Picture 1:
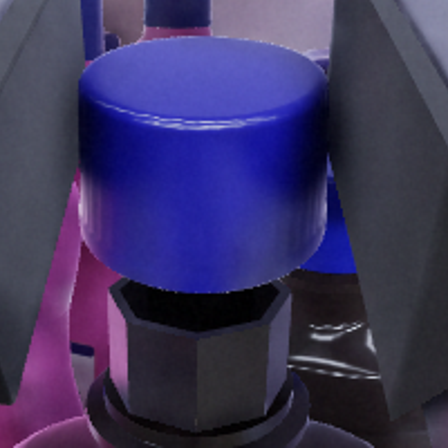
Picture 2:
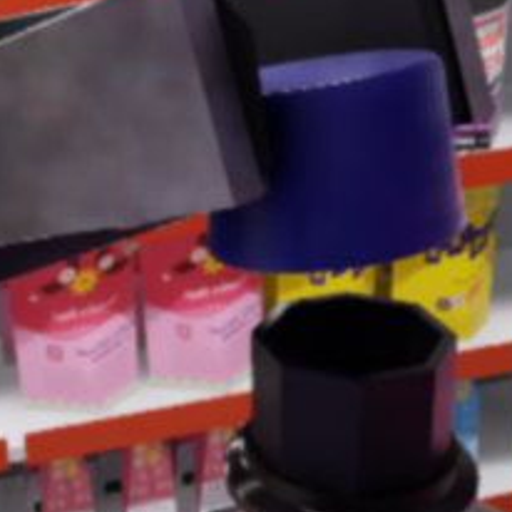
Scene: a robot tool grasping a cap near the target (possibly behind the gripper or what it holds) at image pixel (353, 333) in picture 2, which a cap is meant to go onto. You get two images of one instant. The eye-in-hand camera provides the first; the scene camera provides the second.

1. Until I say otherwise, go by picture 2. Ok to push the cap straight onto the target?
No. Swing the cap's upper end 8° right and 7° to the near side, pivoting on its lower end. Move the cap 0.002 m right and 0.002 m to the near side. Then push it straight on.
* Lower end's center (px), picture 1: (202, 219)
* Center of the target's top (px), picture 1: (199, 291)
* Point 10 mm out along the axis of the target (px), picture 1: (200, 221)
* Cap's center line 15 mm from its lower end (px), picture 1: (203, 105)
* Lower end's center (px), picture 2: (334, 236)
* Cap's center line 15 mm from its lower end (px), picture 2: (318, 107)
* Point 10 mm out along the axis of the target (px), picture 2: (356, 255)
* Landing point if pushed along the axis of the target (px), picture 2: (332, 326)
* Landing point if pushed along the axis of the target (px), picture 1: (201, 302)

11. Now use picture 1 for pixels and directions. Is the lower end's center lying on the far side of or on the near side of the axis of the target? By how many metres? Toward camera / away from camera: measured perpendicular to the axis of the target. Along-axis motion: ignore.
Near side, 0.003 m

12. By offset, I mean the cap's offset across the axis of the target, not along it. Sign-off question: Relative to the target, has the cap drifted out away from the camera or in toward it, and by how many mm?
In toward the camera, 3 mm

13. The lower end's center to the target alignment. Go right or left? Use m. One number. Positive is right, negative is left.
0.000

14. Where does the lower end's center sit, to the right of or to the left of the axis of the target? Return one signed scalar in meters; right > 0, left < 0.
0.000
